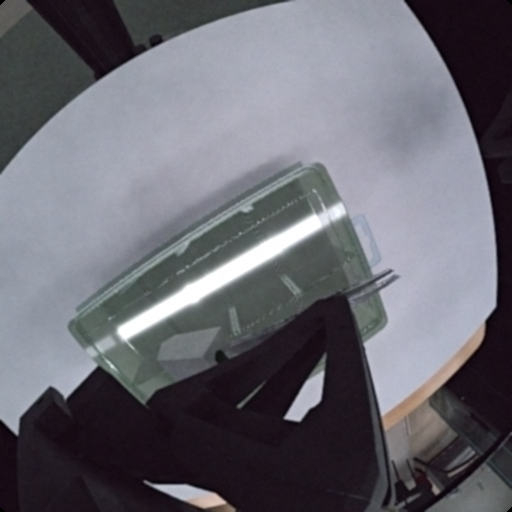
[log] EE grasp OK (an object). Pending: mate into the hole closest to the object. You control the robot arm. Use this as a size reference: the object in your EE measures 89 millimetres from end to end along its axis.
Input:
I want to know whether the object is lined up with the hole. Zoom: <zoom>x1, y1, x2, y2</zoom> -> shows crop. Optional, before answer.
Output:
<zoom>200, 310, 300, 410</zoom>
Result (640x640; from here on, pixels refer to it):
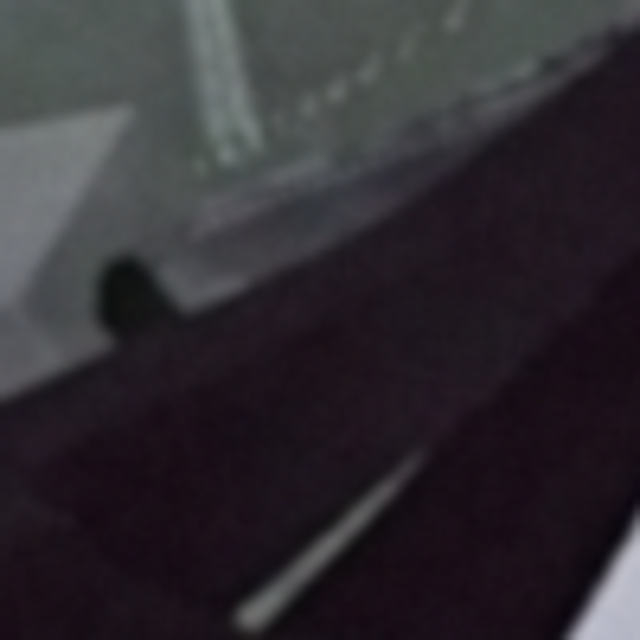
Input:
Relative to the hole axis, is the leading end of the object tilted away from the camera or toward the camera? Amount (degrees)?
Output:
Toward, 15°
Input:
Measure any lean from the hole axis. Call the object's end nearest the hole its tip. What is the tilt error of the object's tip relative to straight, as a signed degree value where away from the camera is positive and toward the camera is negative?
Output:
-15°
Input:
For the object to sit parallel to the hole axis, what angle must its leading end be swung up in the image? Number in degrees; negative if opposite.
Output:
+13
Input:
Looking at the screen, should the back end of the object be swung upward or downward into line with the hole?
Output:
downward
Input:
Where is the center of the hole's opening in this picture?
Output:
(143, 319)
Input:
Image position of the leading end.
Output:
(159, 269)
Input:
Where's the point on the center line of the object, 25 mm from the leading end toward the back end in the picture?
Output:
(453, 150)
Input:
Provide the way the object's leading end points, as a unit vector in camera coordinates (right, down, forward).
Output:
[-0.88, 0.45, 0.17]
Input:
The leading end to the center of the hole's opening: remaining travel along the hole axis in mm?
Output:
3 mm
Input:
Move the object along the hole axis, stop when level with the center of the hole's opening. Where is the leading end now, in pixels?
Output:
(129, 272)
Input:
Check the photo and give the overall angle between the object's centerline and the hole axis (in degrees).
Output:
20°
